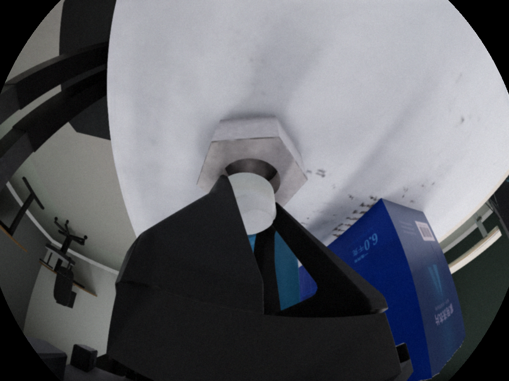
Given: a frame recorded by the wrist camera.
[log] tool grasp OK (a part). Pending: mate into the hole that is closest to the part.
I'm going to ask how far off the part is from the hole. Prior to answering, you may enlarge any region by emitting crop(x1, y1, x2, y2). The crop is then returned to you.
crop(180, 110, 310, 240)
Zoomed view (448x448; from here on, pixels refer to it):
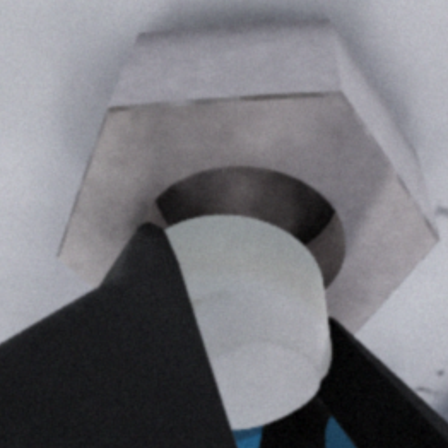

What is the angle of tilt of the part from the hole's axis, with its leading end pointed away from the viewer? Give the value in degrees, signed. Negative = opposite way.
+5.1

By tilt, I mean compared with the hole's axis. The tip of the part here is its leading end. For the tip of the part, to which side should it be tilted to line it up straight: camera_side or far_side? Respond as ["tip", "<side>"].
["tip", "camera_side"]

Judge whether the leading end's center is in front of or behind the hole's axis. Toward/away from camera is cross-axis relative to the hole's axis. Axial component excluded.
behind

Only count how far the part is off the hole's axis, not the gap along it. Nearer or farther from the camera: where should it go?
nearer
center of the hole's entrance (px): (242, 250)
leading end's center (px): (226, 294)
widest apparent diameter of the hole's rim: 206 px
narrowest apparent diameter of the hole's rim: 150 px
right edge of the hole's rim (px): (344, 257)
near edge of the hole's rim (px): (249, 166)
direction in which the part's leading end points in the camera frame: [0.01, -0.65, 0.76]
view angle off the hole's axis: 43.5°
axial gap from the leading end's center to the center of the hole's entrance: 0.005 m
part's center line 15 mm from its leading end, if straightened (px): (220, 369)
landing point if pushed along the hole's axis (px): (227, 273)
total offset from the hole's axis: 0.006 m
